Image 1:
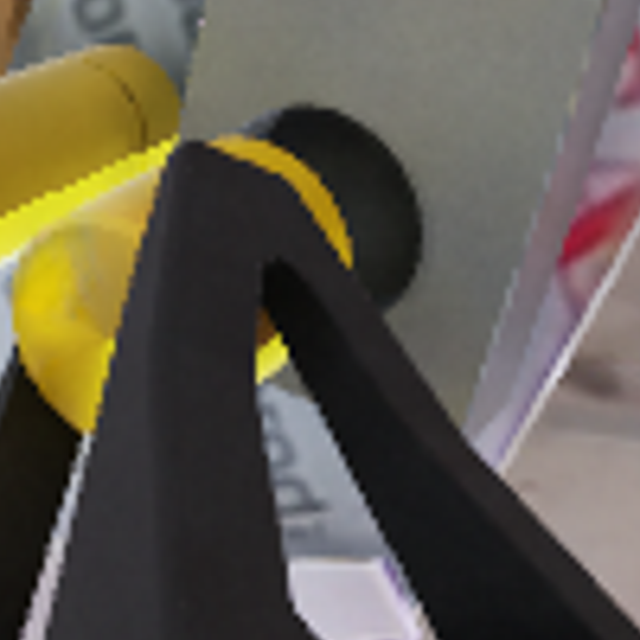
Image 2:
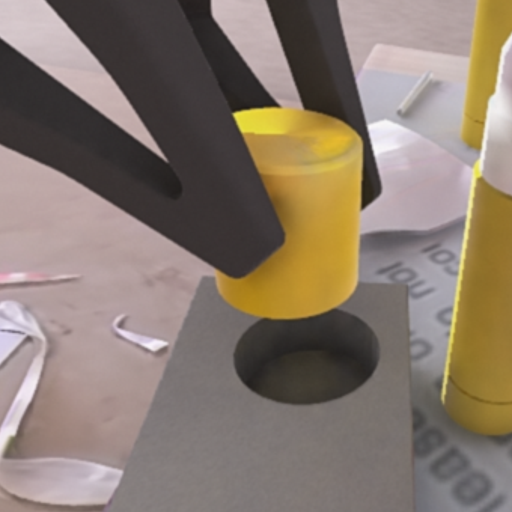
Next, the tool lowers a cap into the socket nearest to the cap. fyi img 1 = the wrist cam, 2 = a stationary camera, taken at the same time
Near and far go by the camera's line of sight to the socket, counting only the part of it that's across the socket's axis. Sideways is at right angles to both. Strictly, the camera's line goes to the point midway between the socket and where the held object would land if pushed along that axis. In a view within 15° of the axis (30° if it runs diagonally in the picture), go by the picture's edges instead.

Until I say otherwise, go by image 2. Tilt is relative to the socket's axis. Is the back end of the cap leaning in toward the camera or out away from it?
away

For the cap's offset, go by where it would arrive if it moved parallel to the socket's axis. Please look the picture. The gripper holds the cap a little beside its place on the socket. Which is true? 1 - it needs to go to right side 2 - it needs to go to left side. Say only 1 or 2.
1

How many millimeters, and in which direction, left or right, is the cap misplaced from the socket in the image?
3.3 mm, left

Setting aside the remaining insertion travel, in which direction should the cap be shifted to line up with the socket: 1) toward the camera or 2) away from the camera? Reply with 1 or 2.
2

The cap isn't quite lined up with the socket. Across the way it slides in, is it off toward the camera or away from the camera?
toward
